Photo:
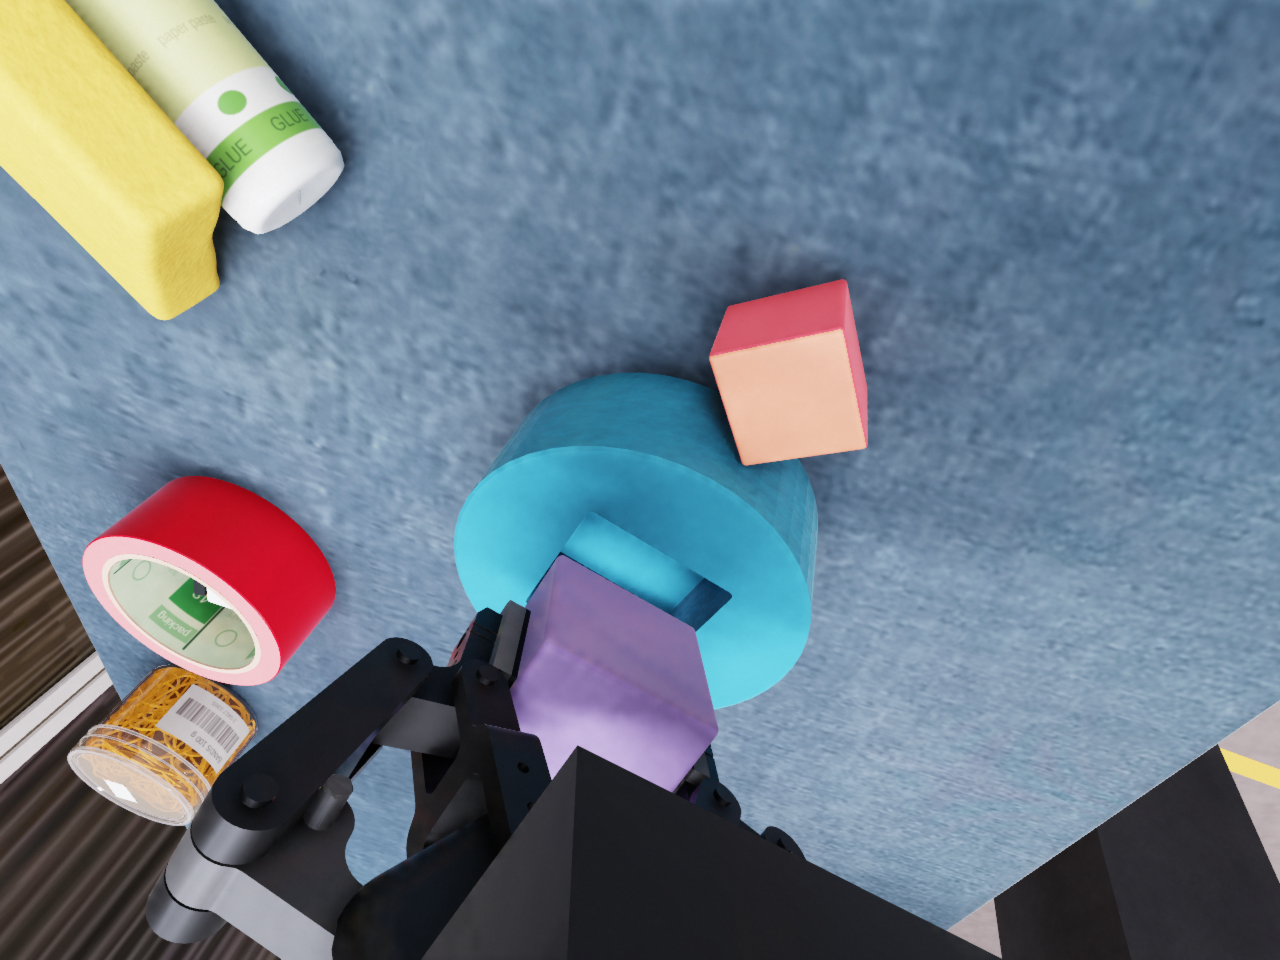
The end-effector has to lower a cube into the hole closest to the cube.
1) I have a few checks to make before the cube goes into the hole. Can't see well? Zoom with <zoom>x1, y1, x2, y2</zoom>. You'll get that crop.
<zoom>310, 410, 740, 840</zoom>
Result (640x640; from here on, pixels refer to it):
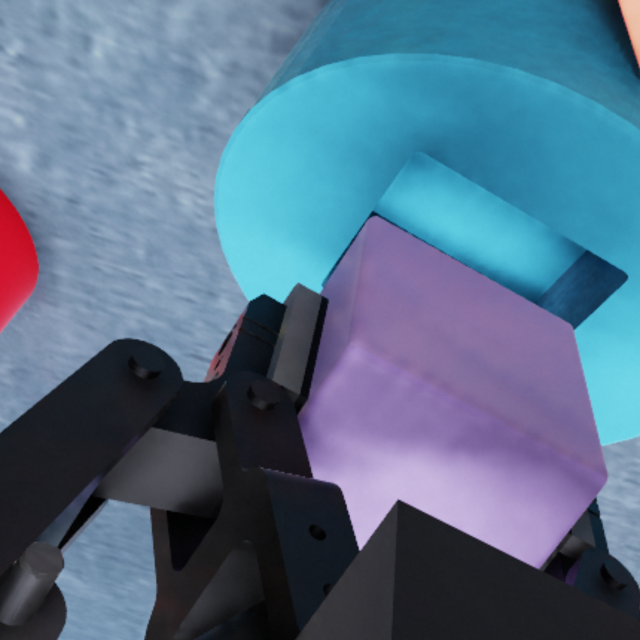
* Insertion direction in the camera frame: [0.25, -0.59, 0.77]
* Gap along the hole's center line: 27 mm
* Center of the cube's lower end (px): [410, 362]
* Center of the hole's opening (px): [465, 281]

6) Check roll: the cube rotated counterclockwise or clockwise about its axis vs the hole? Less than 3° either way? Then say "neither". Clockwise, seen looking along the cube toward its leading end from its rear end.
neither

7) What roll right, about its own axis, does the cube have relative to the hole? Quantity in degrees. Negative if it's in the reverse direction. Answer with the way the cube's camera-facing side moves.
2

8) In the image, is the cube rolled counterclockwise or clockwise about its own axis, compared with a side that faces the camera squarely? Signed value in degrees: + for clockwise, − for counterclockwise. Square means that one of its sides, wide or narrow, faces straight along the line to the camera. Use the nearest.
29

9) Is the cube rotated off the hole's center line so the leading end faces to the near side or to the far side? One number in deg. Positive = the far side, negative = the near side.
24

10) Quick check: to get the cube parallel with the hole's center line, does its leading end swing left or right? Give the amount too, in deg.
10° right
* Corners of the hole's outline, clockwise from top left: [416, 148], [631, 276], [507, 393], [319, 286]

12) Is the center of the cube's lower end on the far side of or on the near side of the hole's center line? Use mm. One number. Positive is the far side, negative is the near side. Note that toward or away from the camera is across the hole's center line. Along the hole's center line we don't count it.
-1
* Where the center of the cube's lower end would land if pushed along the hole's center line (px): [446, 271]
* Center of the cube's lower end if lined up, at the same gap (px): [432, 373]

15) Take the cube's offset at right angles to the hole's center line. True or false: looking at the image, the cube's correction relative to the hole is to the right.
True
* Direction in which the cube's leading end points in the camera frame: [-0.05, -0.30, 0.95]
